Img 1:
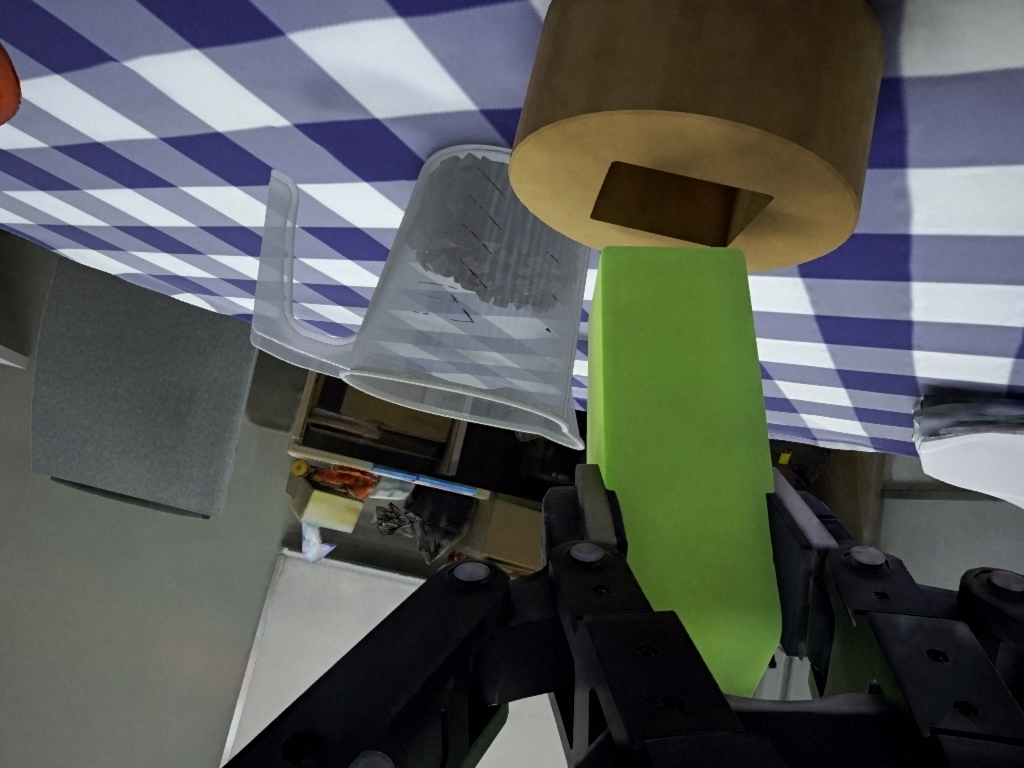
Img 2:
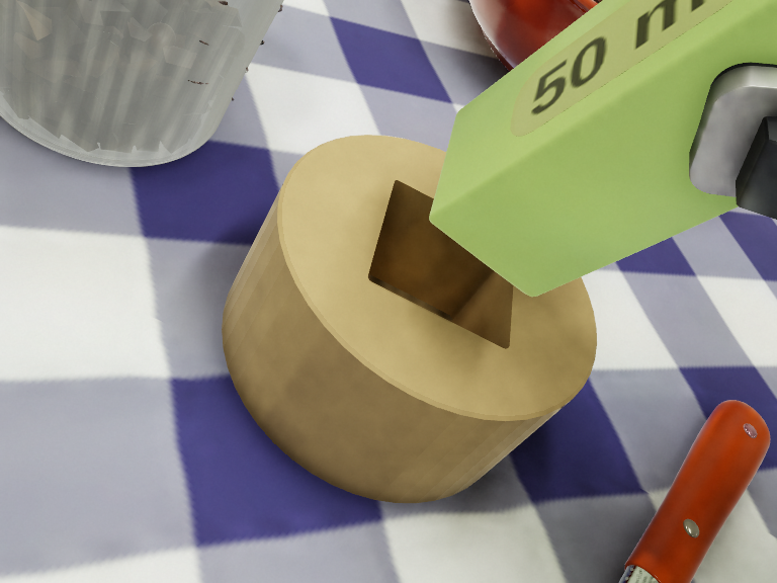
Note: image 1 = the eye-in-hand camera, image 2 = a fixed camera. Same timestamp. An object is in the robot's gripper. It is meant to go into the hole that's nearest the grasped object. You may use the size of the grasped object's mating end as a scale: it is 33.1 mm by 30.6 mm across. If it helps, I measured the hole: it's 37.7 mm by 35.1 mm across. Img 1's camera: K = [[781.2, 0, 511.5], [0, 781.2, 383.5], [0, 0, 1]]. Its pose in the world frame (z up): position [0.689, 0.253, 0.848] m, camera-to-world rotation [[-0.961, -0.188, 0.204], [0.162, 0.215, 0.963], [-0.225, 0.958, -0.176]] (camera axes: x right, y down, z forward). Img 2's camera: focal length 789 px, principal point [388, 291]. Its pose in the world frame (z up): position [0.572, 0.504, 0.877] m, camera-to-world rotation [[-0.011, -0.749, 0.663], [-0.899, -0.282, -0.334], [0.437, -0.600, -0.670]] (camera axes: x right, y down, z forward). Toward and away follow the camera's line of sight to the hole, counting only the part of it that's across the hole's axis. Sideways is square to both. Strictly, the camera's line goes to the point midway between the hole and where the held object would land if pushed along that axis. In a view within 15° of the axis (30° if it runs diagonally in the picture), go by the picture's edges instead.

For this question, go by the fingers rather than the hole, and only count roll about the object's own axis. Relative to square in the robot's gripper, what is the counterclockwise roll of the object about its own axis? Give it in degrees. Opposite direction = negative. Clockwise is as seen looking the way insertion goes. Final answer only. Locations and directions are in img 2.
-0.4
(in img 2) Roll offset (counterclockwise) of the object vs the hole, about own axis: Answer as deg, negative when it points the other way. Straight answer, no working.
3.3
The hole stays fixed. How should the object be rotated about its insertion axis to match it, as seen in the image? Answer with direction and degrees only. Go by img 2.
clockwise 3.3 degrees
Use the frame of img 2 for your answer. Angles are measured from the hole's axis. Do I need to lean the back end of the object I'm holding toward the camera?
No.
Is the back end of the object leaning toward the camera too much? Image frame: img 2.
Yes
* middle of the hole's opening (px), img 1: [674, 208]
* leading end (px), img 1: [661, 277]
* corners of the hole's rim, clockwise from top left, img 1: [609, 158], [775, 196], [727, 250], [589, 218]
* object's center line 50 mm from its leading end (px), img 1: [674, 477]
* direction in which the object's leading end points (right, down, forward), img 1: [0.02, -0.91, 0.42]
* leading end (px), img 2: [487, 208]
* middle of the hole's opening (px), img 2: [449, 260]
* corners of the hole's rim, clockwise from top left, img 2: [395, 178], [517, 241], [508, 350], [366, 281]
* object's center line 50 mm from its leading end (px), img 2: [693, 87]
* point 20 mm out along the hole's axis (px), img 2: [494, 201]
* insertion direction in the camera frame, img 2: [-0.44, 0.60, 0.67]
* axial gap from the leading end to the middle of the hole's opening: 17.8 mm
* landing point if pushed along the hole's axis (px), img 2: [447, 260]
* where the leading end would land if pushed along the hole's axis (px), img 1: [675, 209]
